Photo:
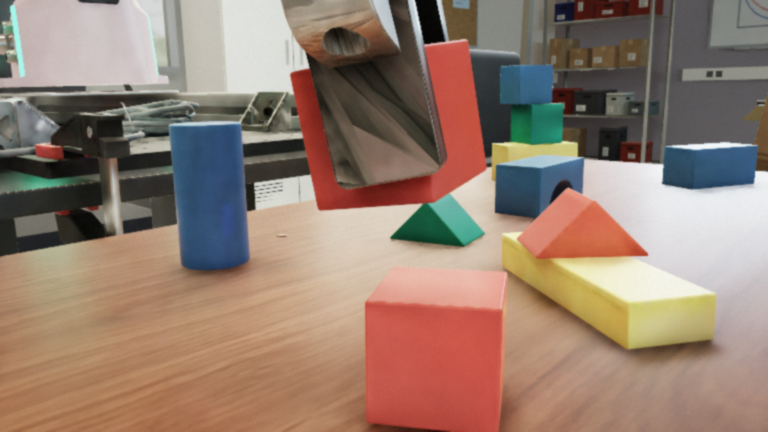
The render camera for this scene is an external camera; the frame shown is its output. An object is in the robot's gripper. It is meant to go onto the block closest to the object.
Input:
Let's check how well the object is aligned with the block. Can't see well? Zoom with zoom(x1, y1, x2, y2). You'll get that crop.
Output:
zoom(190, 12, 610, 432)
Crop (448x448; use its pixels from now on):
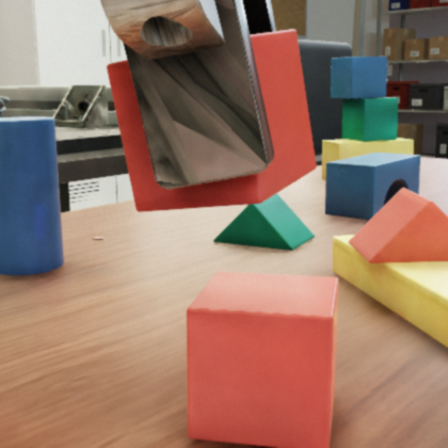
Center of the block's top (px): (267, 291)
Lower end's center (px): (229, 190)
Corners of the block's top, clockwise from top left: (215, 270), (339, 275), (333, 317), (185, 308)
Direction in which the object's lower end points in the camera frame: [0.19, 0.96, 0.21]
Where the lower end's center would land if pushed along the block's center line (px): (230, 293)

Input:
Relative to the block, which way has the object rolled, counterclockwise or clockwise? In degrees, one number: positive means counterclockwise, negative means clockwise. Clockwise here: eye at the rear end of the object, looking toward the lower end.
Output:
-17

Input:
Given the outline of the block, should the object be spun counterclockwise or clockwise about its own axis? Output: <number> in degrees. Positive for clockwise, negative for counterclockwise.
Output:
-17

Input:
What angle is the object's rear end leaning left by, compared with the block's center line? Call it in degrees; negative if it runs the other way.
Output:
10

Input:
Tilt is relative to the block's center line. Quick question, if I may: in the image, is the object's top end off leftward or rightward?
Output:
It is off 10° leftward.

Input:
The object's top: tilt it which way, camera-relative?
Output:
Away from the camera.

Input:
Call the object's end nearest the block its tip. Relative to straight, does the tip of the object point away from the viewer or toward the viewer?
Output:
away
